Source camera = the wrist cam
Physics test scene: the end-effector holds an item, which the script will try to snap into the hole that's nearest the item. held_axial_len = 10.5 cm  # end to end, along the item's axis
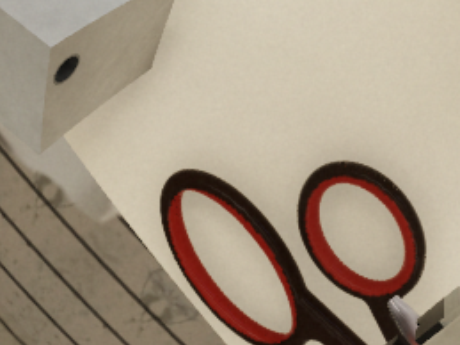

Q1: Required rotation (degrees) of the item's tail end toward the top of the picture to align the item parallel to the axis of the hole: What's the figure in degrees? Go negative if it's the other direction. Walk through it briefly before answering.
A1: Leading end at [391, 299]
10 mm back along its center line: [414, 327]
If it were straight, that would be at [419, 320]
The difference has a component of 8.9 px toward the bottom of the picture
At about 3.59 px/mm, that's 8.9 / 3.59 = 2.5 mm
Its tail end leans asin(2.5 / 10) = 14° that way, so its leading end points toward the top of the picture
So: 14
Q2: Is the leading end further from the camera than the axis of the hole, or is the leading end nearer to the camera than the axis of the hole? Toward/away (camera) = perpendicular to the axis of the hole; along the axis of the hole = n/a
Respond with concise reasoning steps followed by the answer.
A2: Leading end at [391, 299], hole at [66, 69]
Gap along the axis ≈ 116.0 mm
Pushed straight in, it lands at [73, 54]
Its miss has a component of 3.9 px nearer to the camera
Scale that way ≈ 1.49 px/mm
Offset = 3.9 / 1.49 = 2.6 mm
So: nearer
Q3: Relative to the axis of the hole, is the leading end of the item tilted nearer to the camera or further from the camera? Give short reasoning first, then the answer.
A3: If it were straight, the item would be seen about 101° from end-on
It's seen about 87° from end-on
Its tail end leans 101 - 87 = 14° nearer to the camera, so its leading end points further from the camera
So: further
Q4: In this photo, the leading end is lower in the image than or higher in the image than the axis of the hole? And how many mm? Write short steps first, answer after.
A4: Leading end at [391, 299], hole at [66, 69]
Gap along the axis ≈ 116.0 mm
Pushed straight in, it lands at [73, 54]
Its miss has a component of 15.7 px toward the top of the picture
Scale that way ≈ 3.51 px/mm
Offset = 15.7 / 3.51 = 4.5 mm
So: 4.5 mm higher
